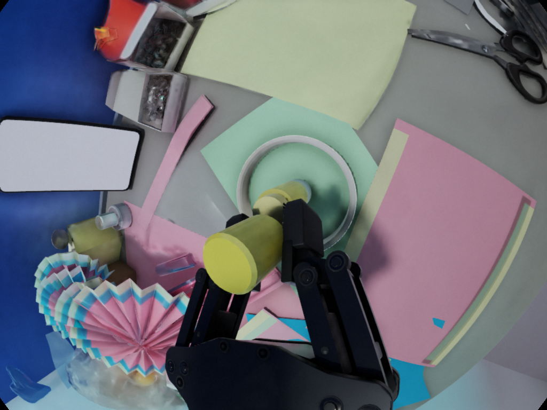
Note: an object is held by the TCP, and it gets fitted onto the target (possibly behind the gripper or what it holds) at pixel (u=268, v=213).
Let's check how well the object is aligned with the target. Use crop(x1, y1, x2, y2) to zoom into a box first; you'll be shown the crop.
crop(200, 160, 330, 290)
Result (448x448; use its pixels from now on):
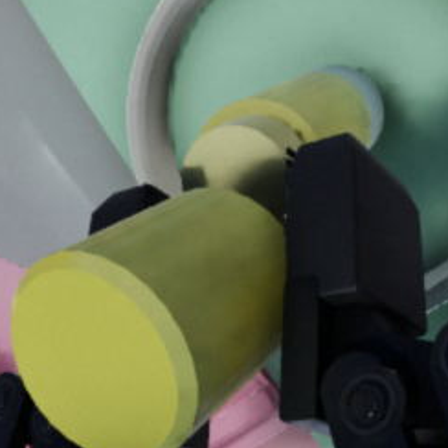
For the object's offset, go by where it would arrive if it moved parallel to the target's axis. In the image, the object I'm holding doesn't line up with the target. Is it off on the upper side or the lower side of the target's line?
lower
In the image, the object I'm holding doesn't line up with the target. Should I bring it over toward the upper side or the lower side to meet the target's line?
upper
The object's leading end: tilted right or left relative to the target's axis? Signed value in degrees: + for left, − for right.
-9
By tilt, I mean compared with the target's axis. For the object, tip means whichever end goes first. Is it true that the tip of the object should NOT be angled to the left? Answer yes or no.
no
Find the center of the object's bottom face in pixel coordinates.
(220, 278)
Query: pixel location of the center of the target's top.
(235, 184)
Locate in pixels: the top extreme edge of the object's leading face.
(218, 187)
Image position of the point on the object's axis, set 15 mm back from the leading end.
(145, 329)
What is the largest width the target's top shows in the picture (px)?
119
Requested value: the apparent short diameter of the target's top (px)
108
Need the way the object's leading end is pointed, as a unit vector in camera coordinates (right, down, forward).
[0.45, -0.20, 0.87]
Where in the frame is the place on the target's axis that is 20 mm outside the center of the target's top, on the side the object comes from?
(177, 225)
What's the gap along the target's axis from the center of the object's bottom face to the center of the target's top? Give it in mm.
21.9 mm
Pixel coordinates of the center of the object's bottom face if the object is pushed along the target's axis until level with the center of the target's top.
(276, 223)
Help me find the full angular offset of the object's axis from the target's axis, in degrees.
9
